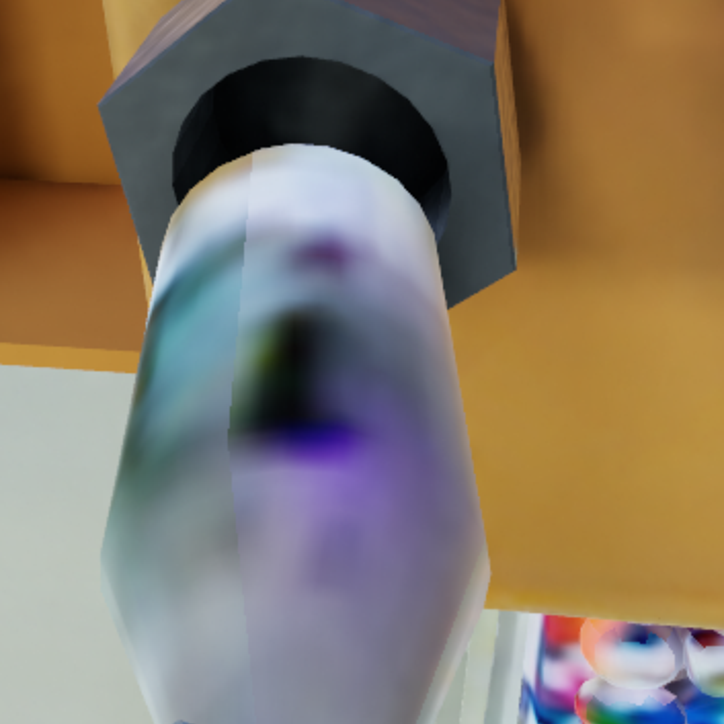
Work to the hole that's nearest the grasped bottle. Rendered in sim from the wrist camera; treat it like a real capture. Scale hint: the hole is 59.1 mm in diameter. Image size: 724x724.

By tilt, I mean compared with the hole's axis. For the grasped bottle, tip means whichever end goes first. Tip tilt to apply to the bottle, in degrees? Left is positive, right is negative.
-9°
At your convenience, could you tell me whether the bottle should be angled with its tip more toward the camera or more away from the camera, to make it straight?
Toward
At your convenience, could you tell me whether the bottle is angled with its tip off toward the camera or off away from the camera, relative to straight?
Away
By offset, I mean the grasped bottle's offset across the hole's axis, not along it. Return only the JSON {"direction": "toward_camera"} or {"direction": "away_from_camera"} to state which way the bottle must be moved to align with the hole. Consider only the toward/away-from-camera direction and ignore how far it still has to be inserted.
{"direction": "toward_camera"}
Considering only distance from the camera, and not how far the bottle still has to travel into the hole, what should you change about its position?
Move it closer to the camera
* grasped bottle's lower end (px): x=300, y=252
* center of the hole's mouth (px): x=309, y=190
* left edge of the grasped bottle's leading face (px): x=179, y=222
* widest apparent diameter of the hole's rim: 284 px
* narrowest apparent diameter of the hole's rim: 245 px
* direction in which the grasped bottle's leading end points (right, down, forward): [-0.02, -0.56, 0.83]
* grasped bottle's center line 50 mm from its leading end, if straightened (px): x=251, y=401
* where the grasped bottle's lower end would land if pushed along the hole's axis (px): x=306, y=232
